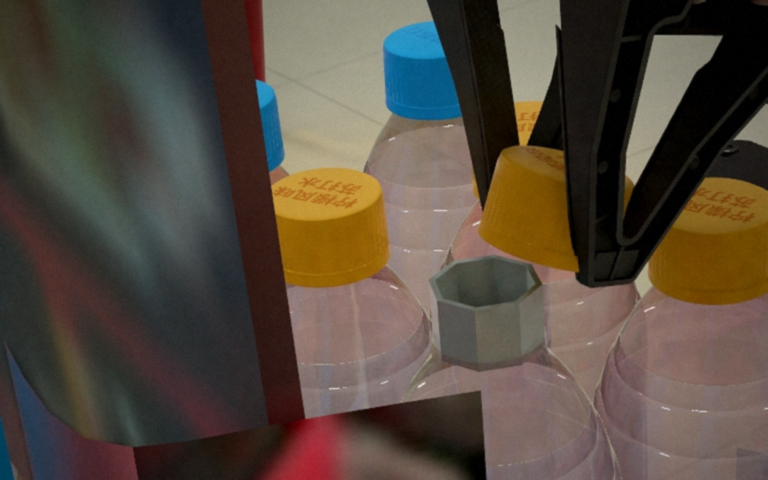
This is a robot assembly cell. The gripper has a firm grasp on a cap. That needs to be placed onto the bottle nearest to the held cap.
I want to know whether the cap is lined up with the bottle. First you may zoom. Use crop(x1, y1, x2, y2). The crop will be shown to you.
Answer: crop(260, 0, 720, 460)
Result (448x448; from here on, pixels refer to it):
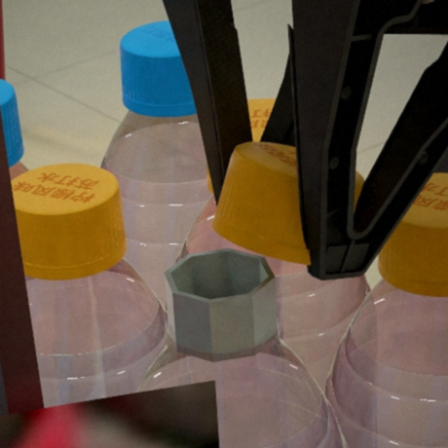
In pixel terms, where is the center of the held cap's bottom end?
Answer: (279, 240)
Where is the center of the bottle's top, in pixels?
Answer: (219, 274)
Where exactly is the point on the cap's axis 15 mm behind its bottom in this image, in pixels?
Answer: (296, 177)
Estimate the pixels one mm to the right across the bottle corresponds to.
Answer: 4.3
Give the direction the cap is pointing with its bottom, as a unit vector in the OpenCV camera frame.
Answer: [-0.23, 0.94, 0.27]
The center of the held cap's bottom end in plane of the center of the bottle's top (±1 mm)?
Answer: No
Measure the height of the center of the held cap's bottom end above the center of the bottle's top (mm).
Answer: 10.6 mm
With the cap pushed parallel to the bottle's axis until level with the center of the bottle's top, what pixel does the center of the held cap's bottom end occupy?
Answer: (280, 281)
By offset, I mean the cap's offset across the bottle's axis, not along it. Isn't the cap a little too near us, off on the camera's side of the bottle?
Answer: Yes
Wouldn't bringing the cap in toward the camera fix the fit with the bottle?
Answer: No
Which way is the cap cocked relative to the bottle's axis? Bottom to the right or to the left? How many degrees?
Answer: Left, 17°
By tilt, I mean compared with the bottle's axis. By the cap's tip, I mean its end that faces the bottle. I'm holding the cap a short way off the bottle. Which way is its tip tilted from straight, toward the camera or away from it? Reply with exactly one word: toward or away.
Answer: toward
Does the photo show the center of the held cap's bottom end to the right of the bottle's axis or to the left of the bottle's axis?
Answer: Right
